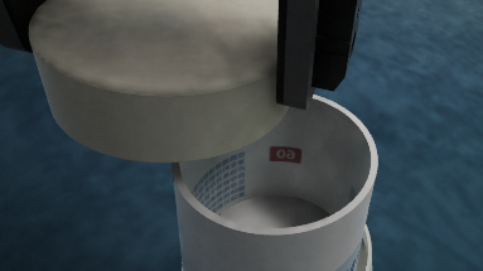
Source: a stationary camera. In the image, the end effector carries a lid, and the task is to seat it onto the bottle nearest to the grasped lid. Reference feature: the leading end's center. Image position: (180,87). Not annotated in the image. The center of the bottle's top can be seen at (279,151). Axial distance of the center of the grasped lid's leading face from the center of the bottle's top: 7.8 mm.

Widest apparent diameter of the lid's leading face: 241 px
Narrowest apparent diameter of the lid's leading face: 131 px
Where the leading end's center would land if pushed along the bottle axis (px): (183,111)

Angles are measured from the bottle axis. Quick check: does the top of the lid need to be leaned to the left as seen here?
Yes.

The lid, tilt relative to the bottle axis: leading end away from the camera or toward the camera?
Toward

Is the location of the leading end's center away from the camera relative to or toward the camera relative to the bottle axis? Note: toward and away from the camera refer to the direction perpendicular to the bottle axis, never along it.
Away

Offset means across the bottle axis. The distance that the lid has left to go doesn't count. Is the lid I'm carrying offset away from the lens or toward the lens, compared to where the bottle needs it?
It's offset away from the lens.

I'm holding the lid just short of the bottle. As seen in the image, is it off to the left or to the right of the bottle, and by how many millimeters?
To the left, 22.4 mm

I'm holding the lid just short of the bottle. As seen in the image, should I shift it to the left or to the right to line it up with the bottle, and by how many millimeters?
To the right, 22.4 mm
